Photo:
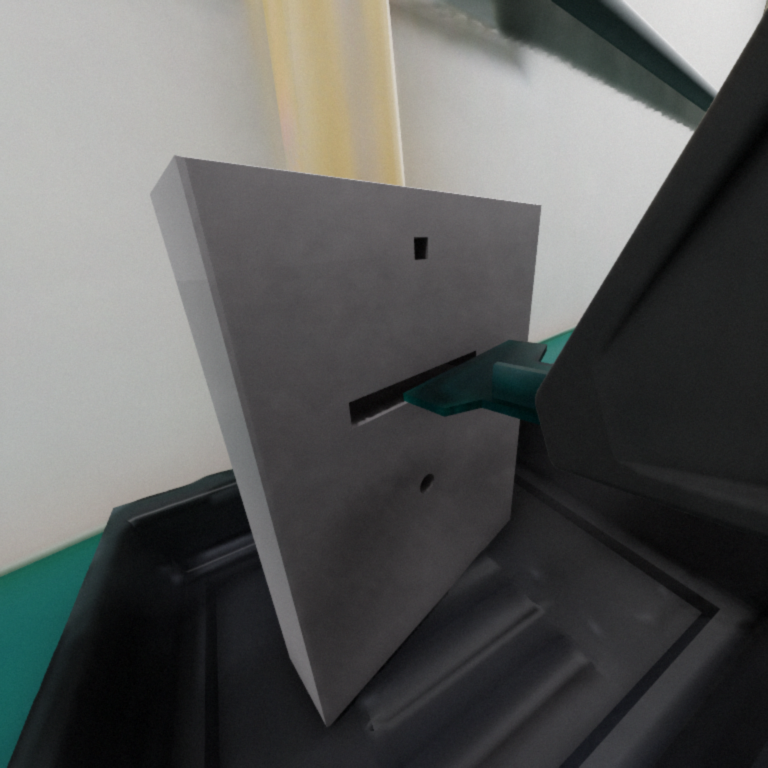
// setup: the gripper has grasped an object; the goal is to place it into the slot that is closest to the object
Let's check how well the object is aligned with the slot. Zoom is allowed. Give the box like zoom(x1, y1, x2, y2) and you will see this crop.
zoom(280, 240, 600, 560)
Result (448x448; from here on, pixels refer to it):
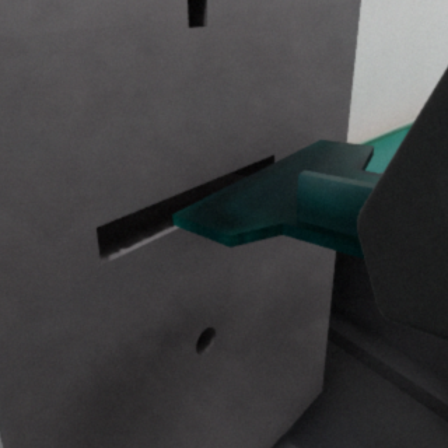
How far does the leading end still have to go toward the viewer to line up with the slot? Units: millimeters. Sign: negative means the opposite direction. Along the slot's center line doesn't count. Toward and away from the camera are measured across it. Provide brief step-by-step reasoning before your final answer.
Leading end at (255, 175), slot at (202, 200)
Gap along the axis ≈ 8.5 mm
Pushed straight in, it lands at (221, 167)
Its miss has a component of 9.8 px away from the viewer
Scale that way ≈ 2.93 px/mm
Offset = 9.8 / 2.93 = 3.3 mm
So: 3.3
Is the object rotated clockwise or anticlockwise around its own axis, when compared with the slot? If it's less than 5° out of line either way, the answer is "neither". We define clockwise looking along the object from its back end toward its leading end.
neither
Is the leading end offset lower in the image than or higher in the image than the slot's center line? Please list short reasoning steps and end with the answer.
Leading end at (255, 175), slot at (202, 200)
Gap along the axis ≈ 8.5 mm
Pushed straight in, it lands at (221, 167)
Its miss has a component of 36.4 px toward the top of the picture
Scale that way ≈ 4.82 px/mm
Offset = 36.4 / 4.82 = 7.6 mm
So: higher
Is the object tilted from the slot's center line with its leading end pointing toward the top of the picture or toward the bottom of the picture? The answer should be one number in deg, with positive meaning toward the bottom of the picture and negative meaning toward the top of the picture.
-1
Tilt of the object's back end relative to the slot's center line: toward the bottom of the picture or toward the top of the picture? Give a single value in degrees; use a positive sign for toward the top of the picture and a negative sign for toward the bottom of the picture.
-1
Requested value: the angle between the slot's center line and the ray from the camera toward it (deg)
52
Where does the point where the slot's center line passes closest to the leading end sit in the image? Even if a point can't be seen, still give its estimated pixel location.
(236, 210)
